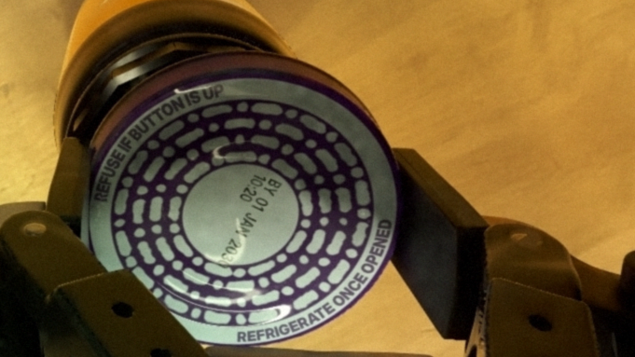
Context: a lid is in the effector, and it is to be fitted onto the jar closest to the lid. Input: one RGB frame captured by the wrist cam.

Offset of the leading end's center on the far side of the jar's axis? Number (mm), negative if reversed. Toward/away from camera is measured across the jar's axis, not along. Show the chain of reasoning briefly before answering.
Leading end at (234, 194), jar at (197, 175)
Gap along the axis ≈ 7.5 mm
Pushed straight on, it lands at (228, 179)
Its miss has a component of 13.6 px away from the camera
Scale that way ≈ 4.09 px/mm
Offset = 13.6 / 4.09 = 3.3 mm
Answer: 3.3
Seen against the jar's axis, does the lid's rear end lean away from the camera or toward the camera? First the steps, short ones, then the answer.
If it were straight, the lid would be seen about 28° from end-on
It's seen about 32° from end-on
Its rear end leans 32 - 28 = 4° away from the camera, so its leading end points toward the camera
Answer: away
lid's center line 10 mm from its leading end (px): (241, 220)
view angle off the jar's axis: 25°
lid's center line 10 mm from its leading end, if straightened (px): (243, 216)
